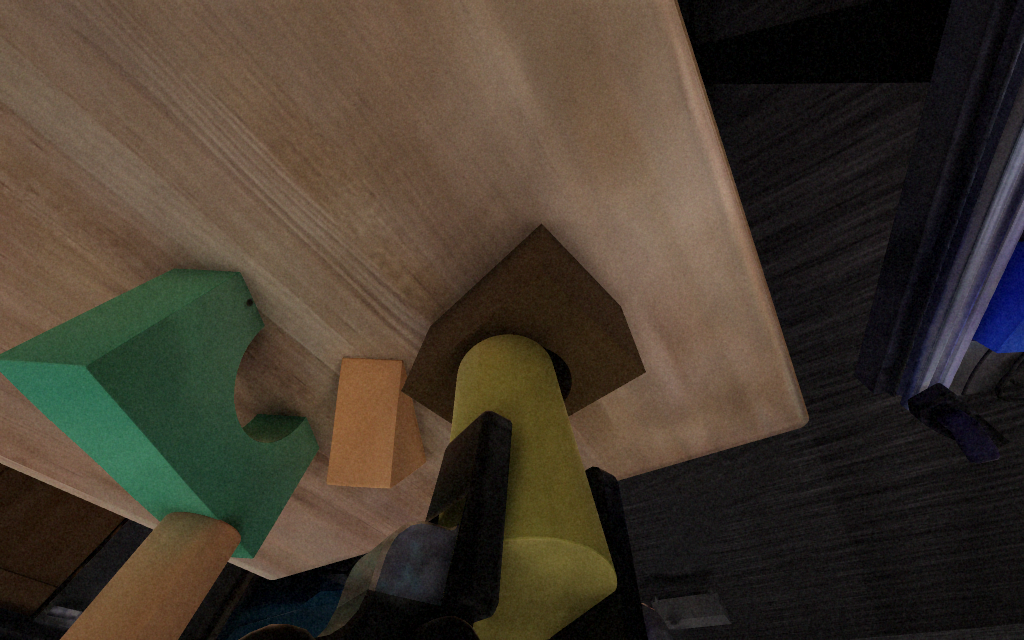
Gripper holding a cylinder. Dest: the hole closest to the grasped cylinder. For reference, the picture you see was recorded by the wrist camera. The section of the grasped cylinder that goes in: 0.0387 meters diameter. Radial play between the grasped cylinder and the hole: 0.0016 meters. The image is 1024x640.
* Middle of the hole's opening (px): (522, 383)
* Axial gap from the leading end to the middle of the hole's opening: 5.3 mm
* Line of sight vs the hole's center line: 44.5 degrees

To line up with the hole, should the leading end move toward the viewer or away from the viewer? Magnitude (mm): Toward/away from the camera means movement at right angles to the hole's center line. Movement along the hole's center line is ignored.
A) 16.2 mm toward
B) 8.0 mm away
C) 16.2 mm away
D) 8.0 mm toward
B

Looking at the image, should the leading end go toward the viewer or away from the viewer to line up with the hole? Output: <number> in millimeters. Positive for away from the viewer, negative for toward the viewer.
8.0
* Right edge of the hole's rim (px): (572, 387)
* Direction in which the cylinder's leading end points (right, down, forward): [-0.06, -0.43, 0.90]

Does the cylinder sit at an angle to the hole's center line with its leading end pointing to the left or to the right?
Left

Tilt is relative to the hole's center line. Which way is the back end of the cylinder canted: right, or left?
It's canted right.

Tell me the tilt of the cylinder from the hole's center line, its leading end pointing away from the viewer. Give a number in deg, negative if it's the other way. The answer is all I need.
8.8
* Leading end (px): (505, 376)

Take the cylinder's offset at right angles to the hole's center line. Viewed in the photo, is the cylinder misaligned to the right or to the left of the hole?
Left

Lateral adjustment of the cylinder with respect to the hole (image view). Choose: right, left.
Right
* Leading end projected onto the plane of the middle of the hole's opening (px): (506, 367)
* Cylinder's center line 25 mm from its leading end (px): (509, 420)
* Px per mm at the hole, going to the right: 2.4
